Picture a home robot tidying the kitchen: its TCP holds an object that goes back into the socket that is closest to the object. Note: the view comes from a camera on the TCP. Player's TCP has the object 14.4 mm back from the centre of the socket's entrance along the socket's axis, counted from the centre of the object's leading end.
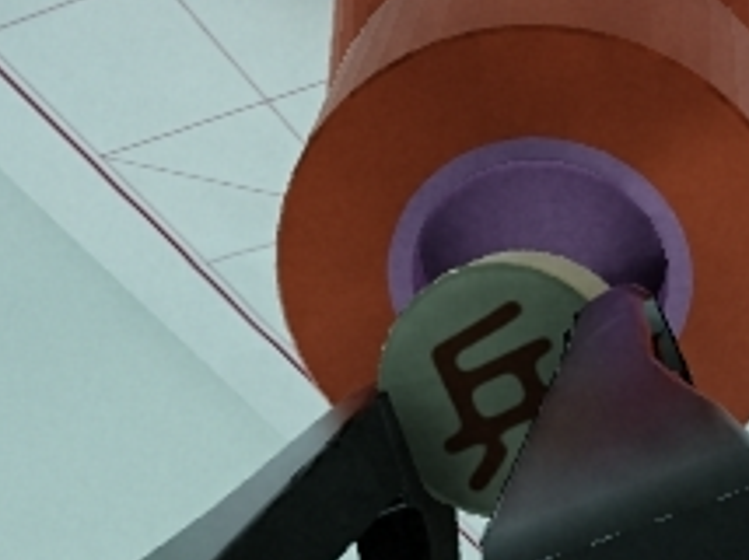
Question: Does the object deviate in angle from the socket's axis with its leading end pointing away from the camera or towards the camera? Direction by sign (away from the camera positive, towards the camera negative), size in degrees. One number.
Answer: +19

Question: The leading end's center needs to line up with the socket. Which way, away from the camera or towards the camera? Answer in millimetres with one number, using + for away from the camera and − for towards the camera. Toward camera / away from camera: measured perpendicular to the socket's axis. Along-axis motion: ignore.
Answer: -3

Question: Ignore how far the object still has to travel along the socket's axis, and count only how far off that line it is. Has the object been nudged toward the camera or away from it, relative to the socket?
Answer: Away from it

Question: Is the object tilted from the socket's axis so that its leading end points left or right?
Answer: right

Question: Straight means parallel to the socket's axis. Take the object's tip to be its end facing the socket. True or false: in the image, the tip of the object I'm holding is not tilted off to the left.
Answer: True

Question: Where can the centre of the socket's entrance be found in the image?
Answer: (539, 278)

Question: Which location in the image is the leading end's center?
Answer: (527, 372)

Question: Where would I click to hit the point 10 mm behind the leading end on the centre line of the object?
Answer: (506, 387)

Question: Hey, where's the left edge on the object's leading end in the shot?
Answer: (410, 350)

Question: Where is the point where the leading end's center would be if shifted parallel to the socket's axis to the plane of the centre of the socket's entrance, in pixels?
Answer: (537, 306)
